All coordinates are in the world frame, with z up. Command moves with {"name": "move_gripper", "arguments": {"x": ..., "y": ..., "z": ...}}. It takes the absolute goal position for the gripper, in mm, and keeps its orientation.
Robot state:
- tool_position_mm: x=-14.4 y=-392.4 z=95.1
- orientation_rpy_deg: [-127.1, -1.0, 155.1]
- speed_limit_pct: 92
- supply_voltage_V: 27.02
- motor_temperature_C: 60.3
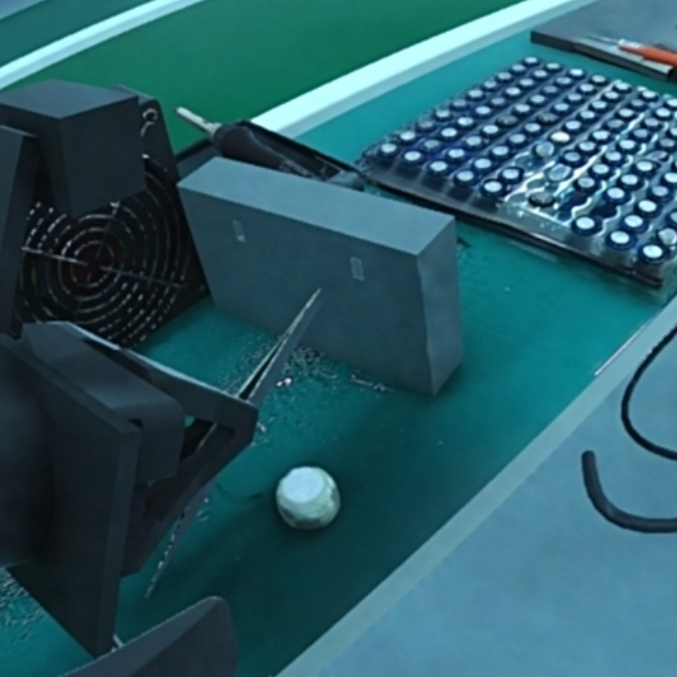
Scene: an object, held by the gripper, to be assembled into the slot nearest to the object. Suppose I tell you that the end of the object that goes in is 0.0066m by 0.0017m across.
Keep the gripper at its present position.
{"name": "move_gripper", "arguments": {"x": -14.4, "y": -392.4, "z": 95.1}}

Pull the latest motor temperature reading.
60.3 C
